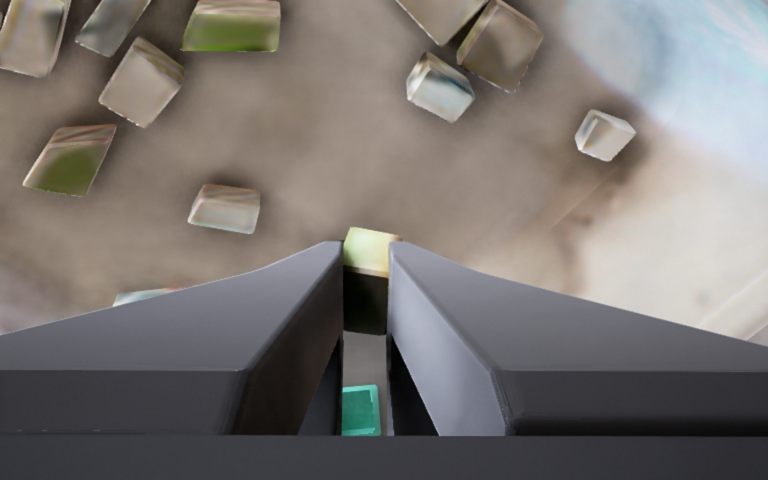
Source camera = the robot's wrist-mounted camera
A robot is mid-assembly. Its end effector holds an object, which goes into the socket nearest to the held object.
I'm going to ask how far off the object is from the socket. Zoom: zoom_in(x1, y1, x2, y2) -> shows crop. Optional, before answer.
zoom_in(160, 140, 500, 480)
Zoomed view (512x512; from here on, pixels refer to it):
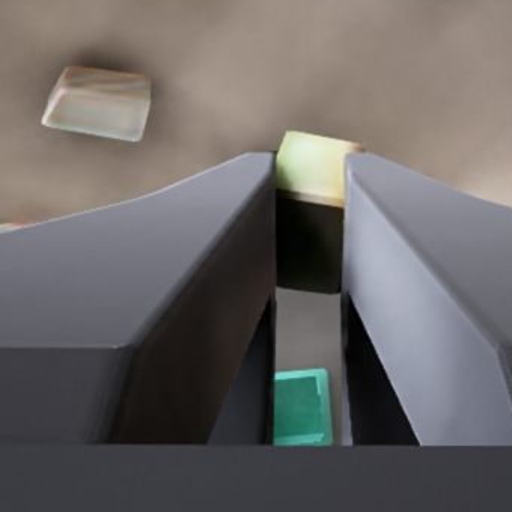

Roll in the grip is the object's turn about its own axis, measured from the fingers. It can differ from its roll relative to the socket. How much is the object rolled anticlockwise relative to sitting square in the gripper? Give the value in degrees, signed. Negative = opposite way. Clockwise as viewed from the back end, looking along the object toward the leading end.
-12

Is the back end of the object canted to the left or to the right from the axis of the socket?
right

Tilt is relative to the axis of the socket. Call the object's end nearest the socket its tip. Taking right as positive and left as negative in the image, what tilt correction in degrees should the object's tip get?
5°

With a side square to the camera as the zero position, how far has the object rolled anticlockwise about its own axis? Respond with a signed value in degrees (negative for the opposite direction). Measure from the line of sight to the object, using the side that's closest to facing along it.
-11

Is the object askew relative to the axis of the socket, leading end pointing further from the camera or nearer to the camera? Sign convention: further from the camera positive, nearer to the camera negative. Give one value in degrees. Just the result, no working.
11

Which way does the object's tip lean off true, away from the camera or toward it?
Away

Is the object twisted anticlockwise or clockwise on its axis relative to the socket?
clockwise

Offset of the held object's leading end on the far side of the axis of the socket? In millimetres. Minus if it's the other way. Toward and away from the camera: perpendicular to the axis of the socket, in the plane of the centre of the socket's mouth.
6

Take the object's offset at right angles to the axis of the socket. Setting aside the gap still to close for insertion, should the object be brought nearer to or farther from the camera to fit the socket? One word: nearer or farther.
nearer

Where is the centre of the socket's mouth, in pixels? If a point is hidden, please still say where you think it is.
[278, 411]

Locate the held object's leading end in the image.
[315, 262]

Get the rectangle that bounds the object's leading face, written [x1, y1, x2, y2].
[271, 224, 357, 301]

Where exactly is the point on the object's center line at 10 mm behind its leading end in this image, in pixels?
[316, 186]

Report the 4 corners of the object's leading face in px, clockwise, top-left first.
[290, 224], [357, 235], [341, 301], [271, 290]

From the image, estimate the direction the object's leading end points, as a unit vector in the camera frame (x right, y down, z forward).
[-0.02, 0.71, 0.70]

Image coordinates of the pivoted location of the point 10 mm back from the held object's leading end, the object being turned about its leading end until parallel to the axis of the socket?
[304, 172]

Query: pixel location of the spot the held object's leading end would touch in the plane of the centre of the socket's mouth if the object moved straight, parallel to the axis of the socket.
[327, 363]
